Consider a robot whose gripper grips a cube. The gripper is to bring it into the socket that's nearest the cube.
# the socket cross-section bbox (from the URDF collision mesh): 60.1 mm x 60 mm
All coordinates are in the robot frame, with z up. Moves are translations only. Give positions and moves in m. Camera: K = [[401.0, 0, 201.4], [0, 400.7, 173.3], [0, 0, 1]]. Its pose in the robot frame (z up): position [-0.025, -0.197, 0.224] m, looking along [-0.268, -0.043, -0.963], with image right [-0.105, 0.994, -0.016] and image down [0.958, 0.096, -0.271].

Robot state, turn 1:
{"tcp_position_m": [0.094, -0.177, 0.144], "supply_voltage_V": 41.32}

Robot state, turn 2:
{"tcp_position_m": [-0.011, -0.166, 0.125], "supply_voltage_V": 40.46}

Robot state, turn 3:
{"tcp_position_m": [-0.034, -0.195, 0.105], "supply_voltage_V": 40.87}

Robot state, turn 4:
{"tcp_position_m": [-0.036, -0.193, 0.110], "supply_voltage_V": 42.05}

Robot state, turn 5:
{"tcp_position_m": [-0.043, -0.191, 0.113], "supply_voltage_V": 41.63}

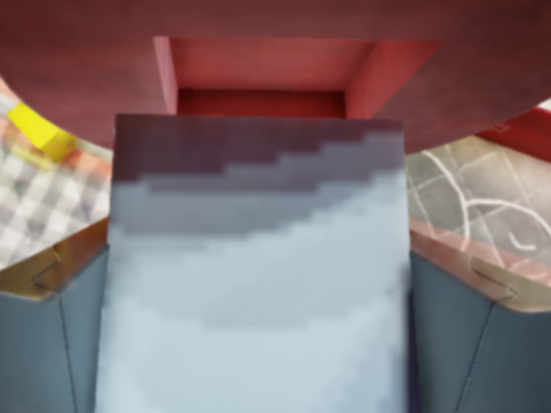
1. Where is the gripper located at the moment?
[-0.043, -0.191, 0.113]
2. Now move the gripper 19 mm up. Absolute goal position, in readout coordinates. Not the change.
[-0.043, -0.191, 0.132]
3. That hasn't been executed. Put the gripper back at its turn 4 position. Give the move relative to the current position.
[0.007, -0.002, -0.003]
